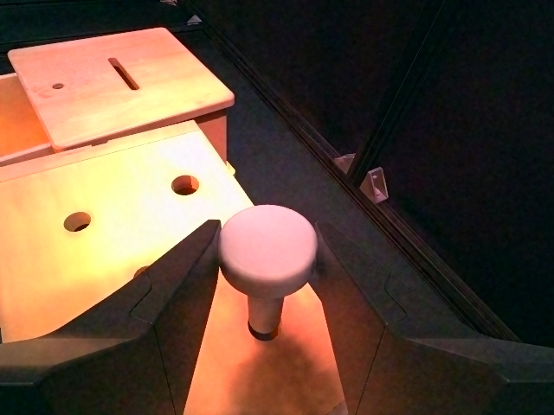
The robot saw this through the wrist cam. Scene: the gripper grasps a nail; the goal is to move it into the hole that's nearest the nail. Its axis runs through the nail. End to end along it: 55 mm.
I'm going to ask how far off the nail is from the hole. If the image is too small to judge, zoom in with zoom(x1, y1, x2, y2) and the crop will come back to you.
zoom(180, 230, 320, 370)
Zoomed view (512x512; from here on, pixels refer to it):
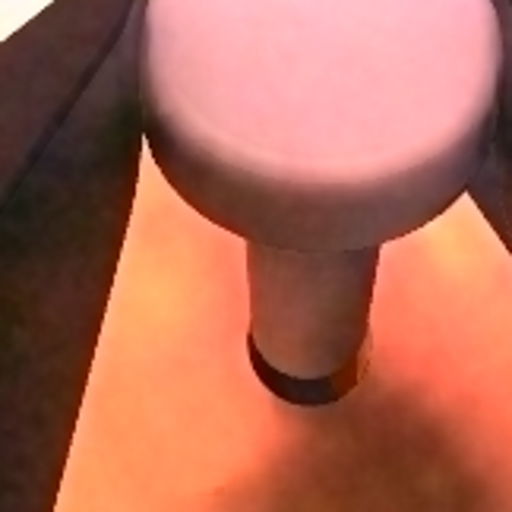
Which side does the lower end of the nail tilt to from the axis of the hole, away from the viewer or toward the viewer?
toward
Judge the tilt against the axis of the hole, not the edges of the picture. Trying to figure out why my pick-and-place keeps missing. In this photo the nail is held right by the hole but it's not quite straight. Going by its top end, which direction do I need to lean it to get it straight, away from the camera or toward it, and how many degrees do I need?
Toward the camera, 7°
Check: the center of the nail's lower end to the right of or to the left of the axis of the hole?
left
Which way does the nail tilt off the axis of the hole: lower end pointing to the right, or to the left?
right
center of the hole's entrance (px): (309,339)
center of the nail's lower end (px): (309,323)
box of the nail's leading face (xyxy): [251, 270, 366, 380]
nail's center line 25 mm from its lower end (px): (314,211)
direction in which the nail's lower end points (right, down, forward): [-0.05, 0.73, 0.69]
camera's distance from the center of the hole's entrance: 15.1 cm
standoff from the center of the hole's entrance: 7.2 mm
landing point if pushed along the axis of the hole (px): (303,340)
